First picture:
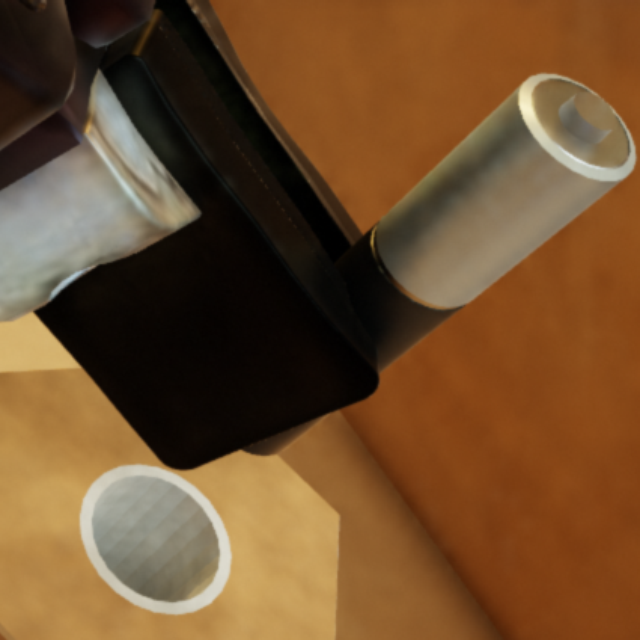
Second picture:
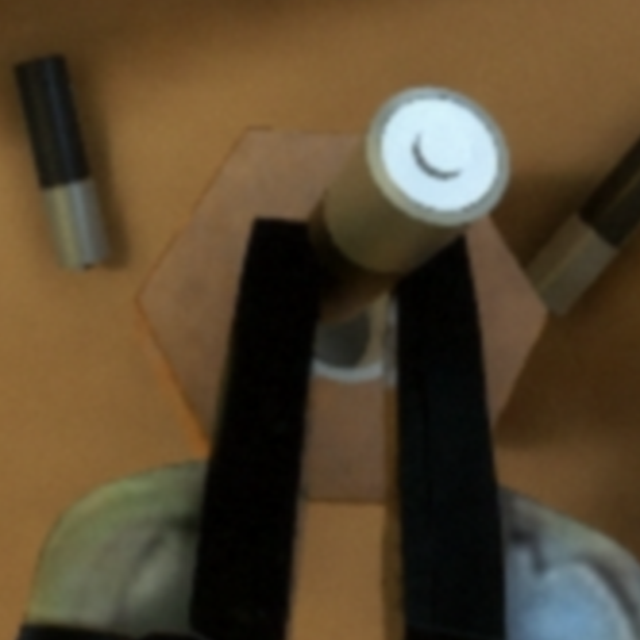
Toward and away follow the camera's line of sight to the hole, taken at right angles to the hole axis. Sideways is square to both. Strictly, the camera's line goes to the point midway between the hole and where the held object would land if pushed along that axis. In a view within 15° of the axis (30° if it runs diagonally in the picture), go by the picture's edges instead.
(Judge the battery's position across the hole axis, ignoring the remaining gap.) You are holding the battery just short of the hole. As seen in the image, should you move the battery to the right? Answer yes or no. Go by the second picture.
Yes
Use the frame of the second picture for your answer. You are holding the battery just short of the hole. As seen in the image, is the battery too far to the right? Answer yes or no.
No
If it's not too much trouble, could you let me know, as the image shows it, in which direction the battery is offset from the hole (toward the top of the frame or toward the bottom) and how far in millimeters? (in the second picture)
Toward the top of the frame, 1 mm
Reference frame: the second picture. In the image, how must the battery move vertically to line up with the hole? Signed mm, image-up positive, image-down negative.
-1 mm
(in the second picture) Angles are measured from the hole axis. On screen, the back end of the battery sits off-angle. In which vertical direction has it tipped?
Up
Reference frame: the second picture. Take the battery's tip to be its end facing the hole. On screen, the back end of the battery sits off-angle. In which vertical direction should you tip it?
Down
